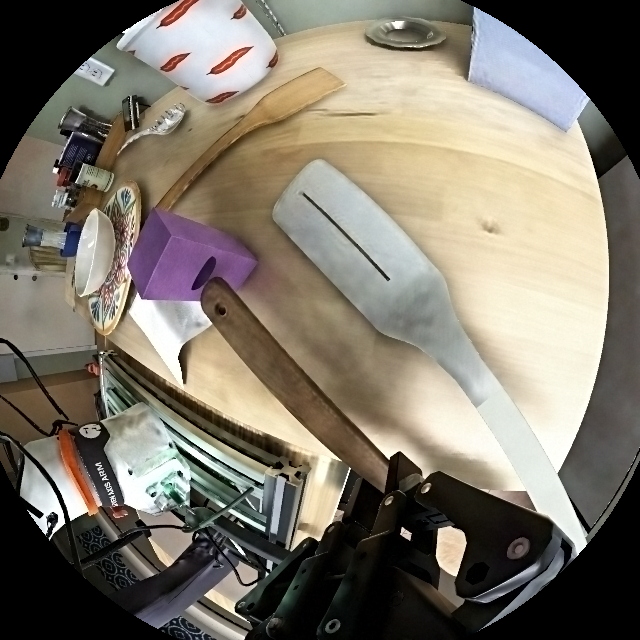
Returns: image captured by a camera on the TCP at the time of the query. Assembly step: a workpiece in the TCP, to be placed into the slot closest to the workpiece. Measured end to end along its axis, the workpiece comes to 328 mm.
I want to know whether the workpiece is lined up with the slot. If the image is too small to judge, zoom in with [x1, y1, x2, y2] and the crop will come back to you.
[170, 200, 340, 370]
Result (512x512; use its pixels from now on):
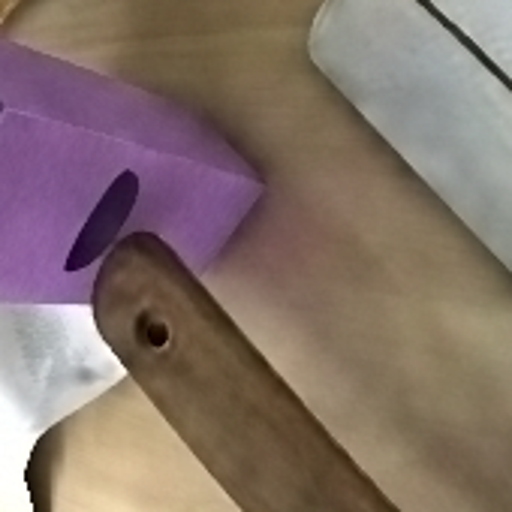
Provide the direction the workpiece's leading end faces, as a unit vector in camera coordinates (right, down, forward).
[-0.69, -0.68, 0.22]
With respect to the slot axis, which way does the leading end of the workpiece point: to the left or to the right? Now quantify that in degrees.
left, 1 degree
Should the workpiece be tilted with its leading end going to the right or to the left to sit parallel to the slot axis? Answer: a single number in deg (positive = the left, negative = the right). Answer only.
-1
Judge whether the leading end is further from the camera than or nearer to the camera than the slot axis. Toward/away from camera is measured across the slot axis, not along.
further
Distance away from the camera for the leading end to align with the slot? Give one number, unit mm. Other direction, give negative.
-4.2
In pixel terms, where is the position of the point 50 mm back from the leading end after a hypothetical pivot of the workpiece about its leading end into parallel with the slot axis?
(242, 420)
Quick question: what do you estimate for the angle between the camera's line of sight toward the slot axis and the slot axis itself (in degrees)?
51 degrees
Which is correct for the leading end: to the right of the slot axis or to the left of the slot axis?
left
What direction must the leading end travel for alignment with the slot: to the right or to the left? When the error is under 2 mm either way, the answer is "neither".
right
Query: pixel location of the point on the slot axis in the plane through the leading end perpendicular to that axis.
(121, 245)
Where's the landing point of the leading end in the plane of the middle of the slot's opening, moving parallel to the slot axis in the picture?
(101, 240)
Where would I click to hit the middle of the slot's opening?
(104, 223)
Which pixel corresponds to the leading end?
(117, 262)
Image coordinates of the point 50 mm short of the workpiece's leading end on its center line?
(244, 419)
